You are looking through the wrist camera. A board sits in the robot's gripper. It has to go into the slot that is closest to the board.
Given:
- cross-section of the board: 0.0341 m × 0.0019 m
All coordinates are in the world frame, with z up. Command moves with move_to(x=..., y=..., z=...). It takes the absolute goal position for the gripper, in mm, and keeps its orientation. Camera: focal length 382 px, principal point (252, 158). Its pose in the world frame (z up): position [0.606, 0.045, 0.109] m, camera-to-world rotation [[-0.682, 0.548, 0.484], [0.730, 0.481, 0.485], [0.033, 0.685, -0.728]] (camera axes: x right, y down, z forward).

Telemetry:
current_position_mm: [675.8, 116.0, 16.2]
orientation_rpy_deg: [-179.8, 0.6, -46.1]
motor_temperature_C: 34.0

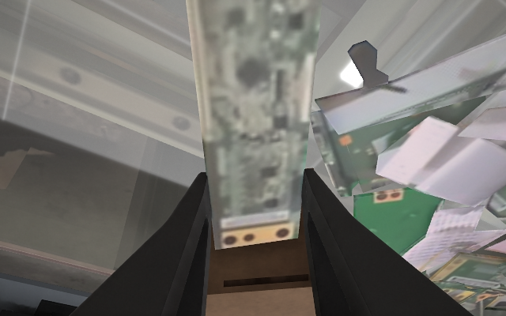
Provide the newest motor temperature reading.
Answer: 34.0 C
